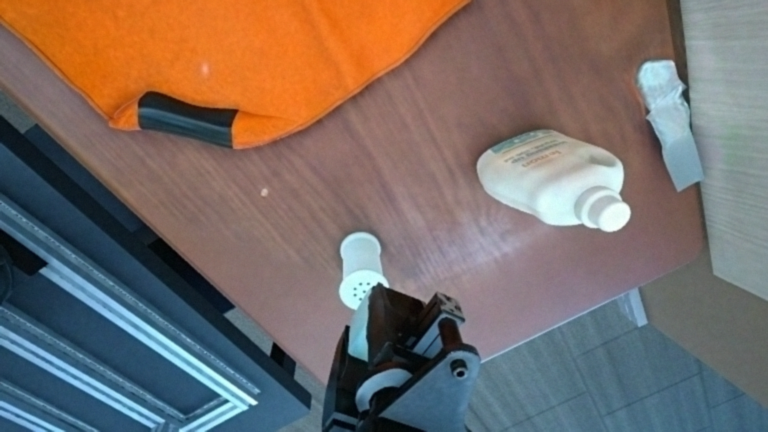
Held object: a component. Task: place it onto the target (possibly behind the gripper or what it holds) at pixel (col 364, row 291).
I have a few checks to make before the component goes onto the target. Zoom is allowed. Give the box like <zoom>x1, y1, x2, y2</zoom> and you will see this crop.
<zoom>300, 200, 460, 360</zoom>
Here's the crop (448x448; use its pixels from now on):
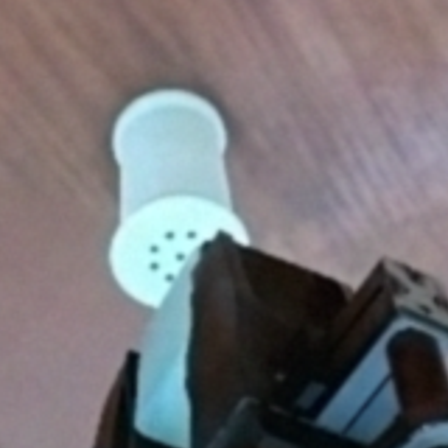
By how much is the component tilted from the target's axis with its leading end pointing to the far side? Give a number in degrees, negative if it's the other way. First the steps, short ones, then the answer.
Leading end at [227, 310]
10 mm back along its center line: [228, 348]
If it were straight, that would be at [232, 348]
The difference has a component of 0.4 px to the near side
At about 4.31 px/mm, that's 0.4 / 4.31 = 0.1 mm
Its back end leans asin(0.1 / 10) = 1° that way, so its leading end points to the far side
=> 1
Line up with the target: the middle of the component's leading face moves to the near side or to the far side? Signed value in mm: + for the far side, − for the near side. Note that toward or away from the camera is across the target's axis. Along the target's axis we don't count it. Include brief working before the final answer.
Leading end at [227, 310], target at [180, 256]
Gap along the axis ≈ 24.9 mm
Pushed straight on, it lands at [214, 230]
Its miss has a component of 21.7 px to the near side
Scale that way ≈ 3.85 px/mm
Offset = 21.7 / 3.85 = 5.6 mm
=> 5.6
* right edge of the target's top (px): [250, 247]
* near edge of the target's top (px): [172, 198]
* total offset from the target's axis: 9.6 mm
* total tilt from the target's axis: 5°
